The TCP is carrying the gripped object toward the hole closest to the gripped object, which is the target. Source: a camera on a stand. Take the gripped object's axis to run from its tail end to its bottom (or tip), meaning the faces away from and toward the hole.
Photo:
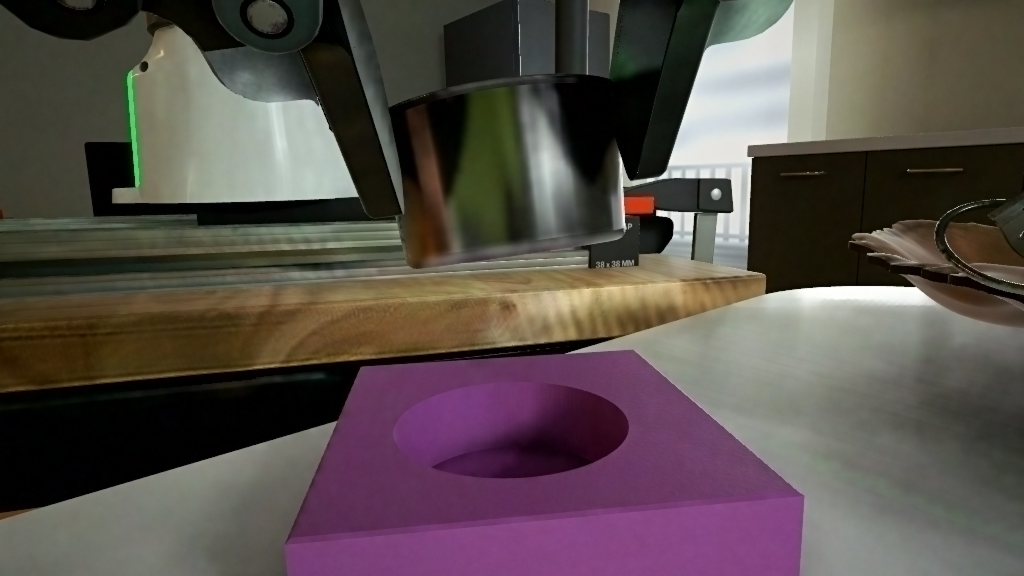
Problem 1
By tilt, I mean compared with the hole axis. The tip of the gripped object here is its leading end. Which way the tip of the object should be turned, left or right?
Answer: It should be turned to the left.

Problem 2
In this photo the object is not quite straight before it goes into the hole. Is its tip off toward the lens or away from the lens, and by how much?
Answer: Toward the lens, 6°

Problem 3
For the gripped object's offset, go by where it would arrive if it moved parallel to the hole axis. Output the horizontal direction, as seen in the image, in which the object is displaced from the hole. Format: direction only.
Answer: right

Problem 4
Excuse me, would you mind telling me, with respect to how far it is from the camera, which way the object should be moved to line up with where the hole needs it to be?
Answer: Nearer the camera
